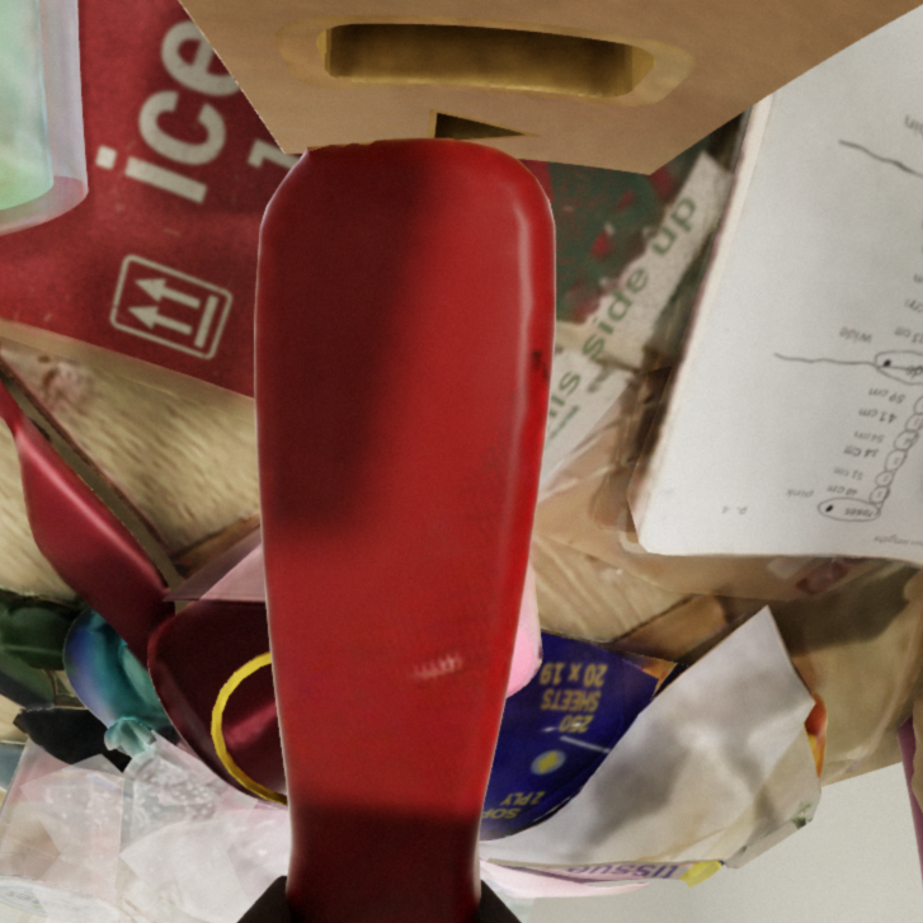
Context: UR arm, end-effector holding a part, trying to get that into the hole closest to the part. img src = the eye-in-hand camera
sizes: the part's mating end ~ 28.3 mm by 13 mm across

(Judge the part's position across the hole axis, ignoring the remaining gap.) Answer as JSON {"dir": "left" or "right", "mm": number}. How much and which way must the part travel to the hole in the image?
{"dir": "right", "mm": 6.7}
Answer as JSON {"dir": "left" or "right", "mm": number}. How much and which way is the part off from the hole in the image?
{"dir": "left", "mm": 6.7}
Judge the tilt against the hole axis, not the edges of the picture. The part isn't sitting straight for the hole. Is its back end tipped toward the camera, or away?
Away
